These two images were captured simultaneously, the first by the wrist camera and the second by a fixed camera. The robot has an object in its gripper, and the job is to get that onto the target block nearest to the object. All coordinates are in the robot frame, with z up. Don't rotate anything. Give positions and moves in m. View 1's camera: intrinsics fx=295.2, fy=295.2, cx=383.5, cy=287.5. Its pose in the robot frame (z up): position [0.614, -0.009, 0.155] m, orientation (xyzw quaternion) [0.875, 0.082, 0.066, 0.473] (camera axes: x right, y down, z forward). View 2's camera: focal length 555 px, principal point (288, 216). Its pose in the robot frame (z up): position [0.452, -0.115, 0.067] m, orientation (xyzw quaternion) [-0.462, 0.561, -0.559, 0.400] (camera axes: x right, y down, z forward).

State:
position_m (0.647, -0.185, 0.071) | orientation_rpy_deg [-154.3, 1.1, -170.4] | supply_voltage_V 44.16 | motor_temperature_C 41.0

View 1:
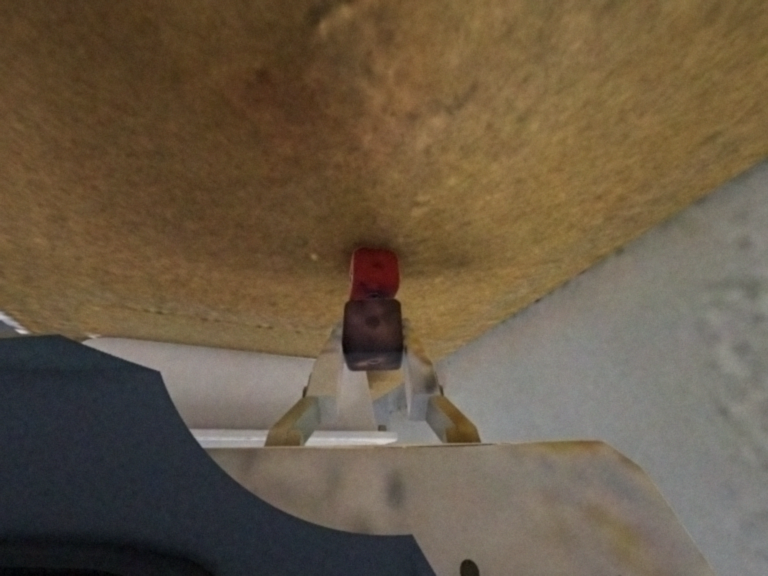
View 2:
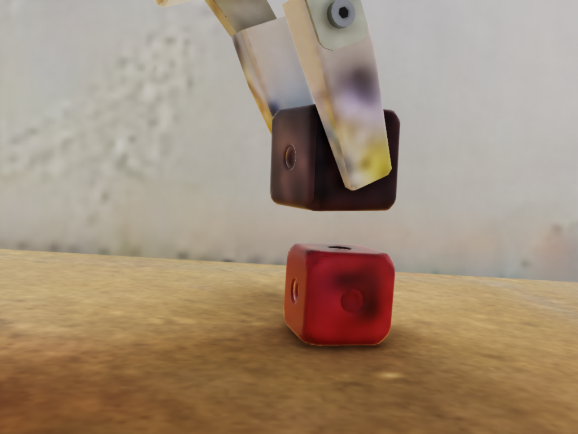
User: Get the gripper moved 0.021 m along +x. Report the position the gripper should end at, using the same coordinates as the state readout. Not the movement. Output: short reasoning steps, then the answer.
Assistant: Now at (0.647, -0.185, 0.071)
Move by (0.021, 0.000, 0.000)
x: 0.647 + 0.021 = 0.668
y: -0.185 + 0.000 = -0.185
z: 0.071 + 0.000 = 0.071
Answer: (0.668, -0.185, 0.071)
